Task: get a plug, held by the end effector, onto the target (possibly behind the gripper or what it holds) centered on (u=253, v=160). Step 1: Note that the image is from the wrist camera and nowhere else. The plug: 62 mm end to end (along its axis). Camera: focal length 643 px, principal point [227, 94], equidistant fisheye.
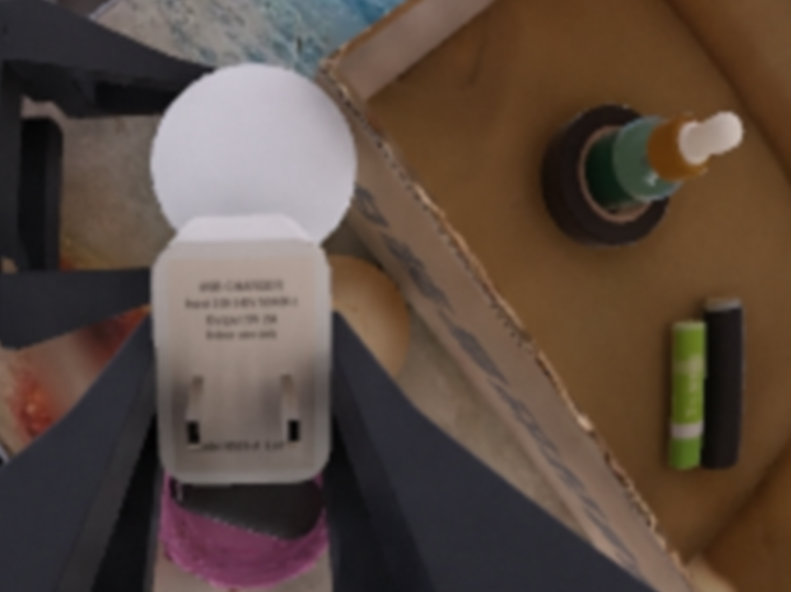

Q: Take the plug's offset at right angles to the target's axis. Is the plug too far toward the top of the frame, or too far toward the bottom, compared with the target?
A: Too far toward the bottom

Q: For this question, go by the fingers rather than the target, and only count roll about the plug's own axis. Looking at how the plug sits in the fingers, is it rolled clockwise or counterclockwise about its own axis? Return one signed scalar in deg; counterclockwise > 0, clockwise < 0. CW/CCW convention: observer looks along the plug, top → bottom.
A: +1

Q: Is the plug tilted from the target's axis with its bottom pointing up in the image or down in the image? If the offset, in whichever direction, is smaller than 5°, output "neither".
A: Up

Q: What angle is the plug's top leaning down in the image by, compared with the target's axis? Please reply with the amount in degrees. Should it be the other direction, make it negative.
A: +9
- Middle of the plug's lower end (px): [242, 303]
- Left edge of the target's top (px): [150, 160]
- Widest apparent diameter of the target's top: 205 px
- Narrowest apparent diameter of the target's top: 199 px
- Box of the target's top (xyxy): [152, 63, 354, 263]
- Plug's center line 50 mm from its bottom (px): [242, 374]
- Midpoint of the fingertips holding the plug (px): [243, 336]
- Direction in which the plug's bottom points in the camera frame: [0.02, 0.11, 0.99]
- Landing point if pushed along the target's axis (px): [242, 301]
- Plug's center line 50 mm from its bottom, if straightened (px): [240, 319]
